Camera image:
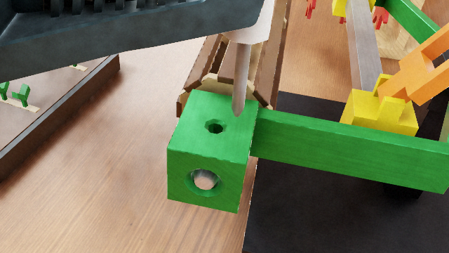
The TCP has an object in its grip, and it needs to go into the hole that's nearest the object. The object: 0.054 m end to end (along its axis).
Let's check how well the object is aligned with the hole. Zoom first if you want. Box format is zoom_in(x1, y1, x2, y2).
zoom_in(160, 50, 310, 200)
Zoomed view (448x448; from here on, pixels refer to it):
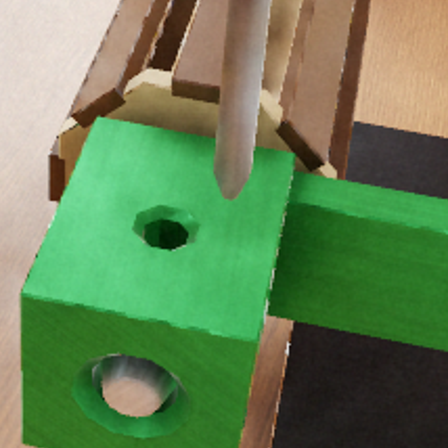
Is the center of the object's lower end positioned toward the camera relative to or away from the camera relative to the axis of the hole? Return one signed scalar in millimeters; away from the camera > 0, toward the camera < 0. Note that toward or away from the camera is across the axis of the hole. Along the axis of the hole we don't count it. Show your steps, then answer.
Lower end at x=229, y=196, hole at x=166, y=227
Gap along the axis ≈ 8.9 mm
Pushed straight in, it lands at x=221, y=252
Its miss has a component of 18.5 px toward the camera
Scale that way ≈ 5.45 px/mm
Offset = 18.5 / 5.45 = 3.4 mm
Answer: -3.4
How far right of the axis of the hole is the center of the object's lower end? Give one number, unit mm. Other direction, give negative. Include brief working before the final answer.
Lower end at x=229, y=196, hole at x=166, y=227
Gap along the axis ≈ 8.9 mm
Pushed straight in, it lands at x=221, y=252
Its miss has a component of 58.1 px right
Scale that way ≈ 8.14 px/mm
Offset = 58.1 / 8.14 = 7.1 mm
Answer: 7.1
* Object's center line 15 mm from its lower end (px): x=240, y=90
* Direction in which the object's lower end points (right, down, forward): [-0.06, 0.75, 0.65]
